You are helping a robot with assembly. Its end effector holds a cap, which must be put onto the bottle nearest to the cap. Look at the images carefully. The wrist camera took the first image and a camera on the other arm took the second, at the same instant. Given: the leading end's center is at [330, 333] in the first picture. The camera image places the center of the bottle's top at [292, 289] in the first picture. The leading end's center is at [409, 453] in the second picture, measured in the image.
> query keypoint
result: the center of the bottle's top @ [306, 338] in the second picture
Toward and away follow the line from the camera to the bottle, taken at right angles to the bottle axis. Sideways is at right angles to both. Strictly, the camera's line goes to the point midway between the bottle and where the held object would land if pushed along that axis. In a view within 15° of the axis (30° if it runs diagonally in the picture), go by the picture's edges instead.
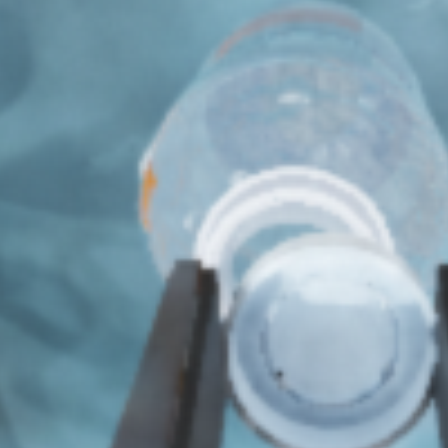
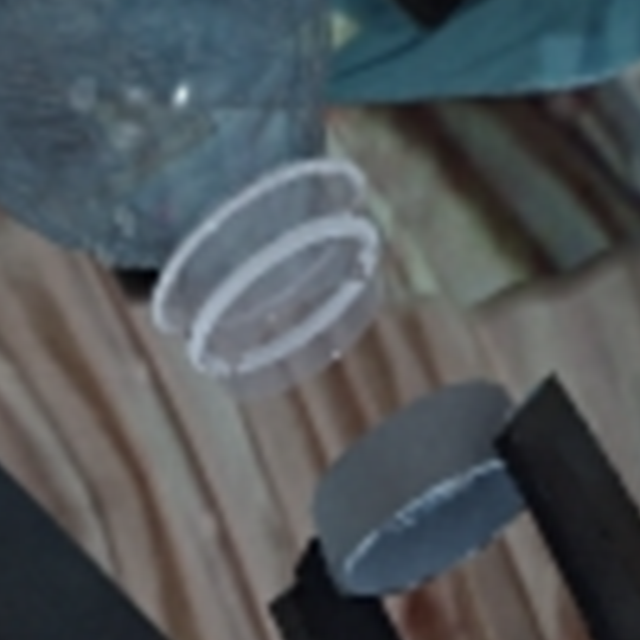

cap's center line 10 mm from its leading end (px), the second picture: [436, 519]
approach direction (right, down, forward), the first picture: [-0.01, -0.25, 0.97]

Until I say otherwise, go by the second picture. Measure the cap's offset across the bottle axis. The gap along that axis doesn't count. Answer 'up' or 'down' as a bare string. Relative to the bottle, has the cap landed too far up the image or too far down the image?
up
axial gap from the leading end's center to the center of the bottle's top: 23.4 mm
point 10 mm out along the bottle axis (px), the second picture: [335, 398]
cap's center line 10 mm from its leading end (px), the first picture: [330, 352]

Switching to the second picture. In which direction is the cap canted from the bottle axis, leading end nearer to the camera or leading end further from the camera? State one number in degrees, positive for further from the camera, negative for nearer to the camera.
+5
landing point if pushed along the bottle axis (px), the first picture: [330, 287]
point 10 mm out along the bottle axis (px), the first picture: [290, 307]
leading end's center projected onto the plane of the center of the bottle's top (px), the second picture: [338, 308]

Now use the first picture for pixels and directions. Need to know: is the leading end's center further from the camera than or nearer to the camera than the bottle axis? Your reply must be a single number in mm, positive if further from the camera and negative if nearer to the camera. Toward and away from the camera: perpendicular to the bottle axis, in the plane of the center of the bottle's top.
-0.7

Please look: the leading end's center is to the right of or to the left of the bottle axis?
right
